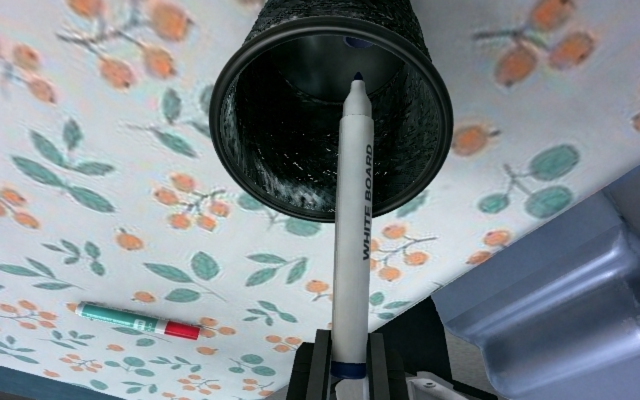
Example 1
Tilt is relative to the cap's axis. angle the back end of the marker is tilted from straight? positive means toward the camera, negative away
+3.3°
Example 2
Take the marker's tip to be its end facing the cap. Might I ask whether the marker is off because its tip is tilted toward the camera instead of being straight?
No
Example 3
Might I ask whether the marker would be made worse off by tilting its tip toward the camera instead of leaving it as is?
No
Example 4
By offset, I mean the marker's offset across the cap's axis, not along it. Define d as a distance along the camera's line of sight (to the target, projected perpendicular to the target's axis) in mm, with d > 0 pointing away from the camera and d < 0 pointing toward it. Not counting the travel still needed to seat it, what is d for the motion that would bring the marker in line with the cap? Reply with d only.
-2.8
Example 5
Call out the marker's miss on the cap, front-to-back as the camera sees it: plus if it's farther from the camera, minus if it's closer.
+2.8 mm
